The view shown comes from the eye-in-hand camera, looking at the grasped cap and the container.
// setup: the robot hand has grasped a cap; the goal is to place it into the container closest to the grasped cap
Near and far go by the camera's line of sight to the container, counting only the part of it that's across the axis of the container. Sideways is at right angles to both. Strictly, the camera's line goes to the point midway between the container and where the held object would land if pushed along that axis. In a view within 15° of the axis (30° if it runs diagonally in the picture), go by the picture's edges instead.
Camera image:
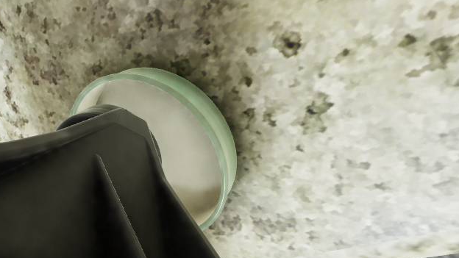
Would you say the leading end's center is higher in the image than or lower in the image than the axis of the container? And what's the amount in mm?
higher, 8.3 mm

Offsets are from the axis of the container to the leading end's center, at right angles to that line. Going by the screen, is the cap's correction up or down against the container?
The correction is down on the screen.
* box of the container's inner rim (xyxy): [71, 80, 221, 234]
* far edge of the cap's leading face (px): (82,181)
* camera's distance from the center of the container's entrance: 16.6 cm
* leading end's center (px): (112,155)

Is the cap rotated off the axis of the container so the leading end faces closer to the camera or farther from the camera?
farther
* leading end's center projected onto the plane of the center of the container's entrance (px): (130,141)
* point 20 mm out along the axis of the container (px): (109,187)
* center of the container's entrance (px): (137,162)
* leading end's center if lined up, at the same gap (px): (120,177)
